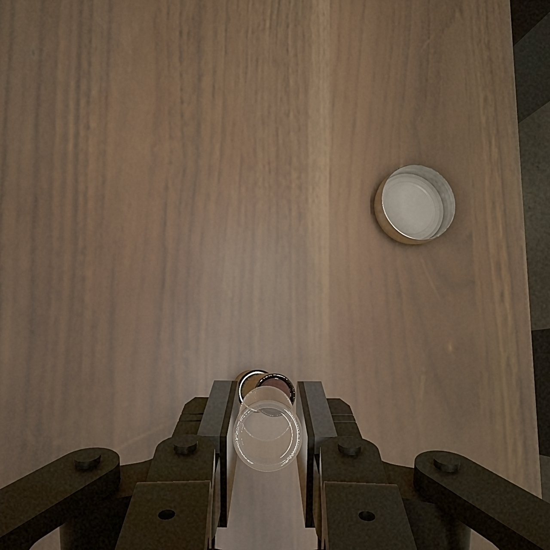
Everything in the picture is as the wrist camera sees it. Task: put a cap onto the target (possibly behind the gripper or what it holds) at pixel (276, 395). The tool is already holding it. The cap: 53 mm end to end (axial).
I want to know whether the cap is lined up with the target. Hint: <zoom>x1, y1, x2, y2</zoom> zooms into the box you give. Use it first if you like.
<zoom>210, 360, 310, 460</zoom>
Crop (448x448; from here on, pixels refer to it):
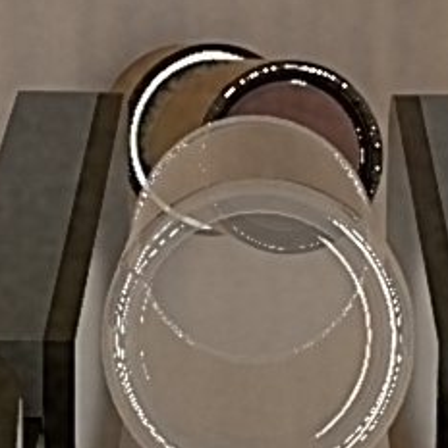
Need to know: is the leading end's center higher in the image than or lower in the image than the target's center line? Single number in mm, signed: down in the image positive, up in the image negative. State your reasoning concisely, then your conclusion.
Leading end at (252, 236), target at (298, 158)
Gap along the axis ≈ 2.4 mm
Pushed straight on, it lands at (247, 233)
Its miss has a component of 75.2 px down in the image
Scale that way ≈ 13.29 px/mm
Offset = 75.2 / 13.29 = 5.7 mm
=> 5.7
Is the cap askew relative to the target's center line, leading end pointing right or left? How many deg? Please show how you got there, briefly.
Leading end at (252, 236)
50 mm back along its center line: (258, 332)
If it were straight, that would be at (402, 301)
The difference has a component of 142.2 px left
At about 17.64 px/mm, that's 142.2 / 17.64 = 8.1 mm
Its rear end leans asin(8.1 / 50) = 9° that way, so its leading end points right
=> Right, 9°
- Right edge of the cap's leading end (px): (372, 236)
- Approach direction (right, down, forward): [-0.18, 0.17, 0.97]
